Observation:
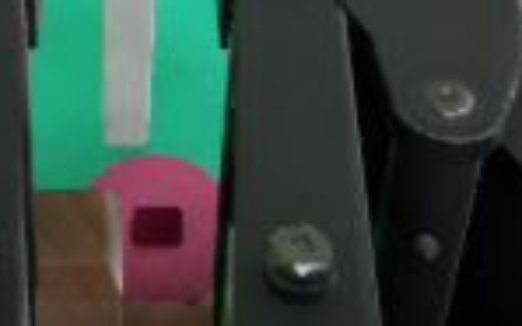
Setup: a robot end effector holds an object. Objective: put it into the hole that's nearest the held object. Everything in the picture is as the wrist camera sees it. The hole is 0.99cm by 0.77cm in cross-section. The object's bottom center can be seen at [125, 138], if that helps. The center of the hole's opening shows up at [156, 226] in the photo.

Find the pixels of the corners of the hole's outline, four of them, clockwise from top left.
[128, 206], [182, 206], [184, 247], [129, 247]
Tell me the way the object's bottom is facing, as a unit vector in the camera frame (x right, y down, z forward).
[0.01, 0.64, 0.77]
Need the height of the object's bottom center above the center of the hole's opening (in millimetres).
34.6 mm
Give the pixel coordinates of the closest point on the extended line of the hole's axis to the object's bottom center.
[163, 140]
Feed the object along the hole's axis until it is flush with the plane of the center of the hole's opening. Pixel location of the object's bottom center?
[122, 225]
